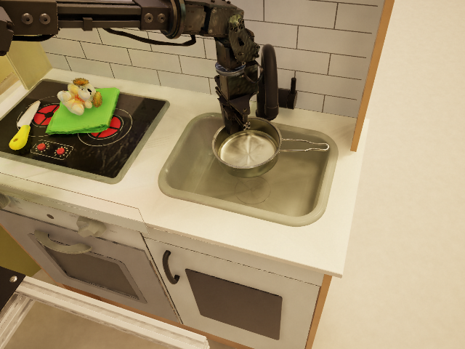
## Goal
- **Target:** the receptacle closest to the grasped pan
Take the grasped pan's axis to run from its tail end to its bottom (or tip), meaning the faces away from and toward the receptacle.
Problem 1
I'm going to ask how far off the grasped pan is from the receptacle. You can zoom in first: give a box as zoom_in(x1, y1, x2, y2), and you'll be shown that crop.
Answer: zoom_in(180, 60, 450, 330)
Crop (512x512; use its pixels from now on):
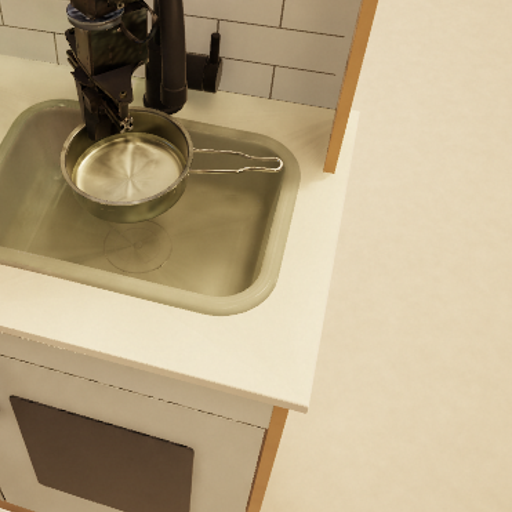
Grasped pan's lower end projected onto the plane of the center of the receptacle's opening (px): (130, 187)
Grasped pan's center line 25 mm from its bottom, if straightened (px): (128, 156)
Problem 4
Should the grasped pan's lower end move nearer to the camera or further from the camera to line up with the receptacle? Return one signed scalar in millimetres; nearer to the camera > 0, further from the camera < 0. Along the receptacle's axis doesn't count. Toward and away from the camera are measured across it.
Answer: 2.1
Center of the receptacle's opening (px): (130, 189)
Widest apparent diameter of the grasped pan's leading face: 114 px
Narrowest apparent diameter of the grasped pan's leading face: 86 px
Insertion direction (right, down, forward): [0.07, 0.65, 0.76]
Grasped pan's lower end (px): (129, 179)
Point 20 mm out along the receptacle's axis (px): (130, 171)
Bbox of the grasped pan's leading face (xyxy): [73, 138, 187, 224]
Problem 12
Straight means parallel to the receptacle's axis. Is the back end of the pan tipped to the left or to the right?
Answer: left
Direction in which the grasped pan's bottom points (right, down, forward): [0.13, 0.62, 0.78]
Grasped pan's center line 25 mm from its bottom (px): (126, 157)
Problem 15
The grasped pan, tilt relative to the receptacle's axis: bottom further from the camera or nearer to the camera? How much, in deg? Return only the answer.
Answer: Further, 1.9°
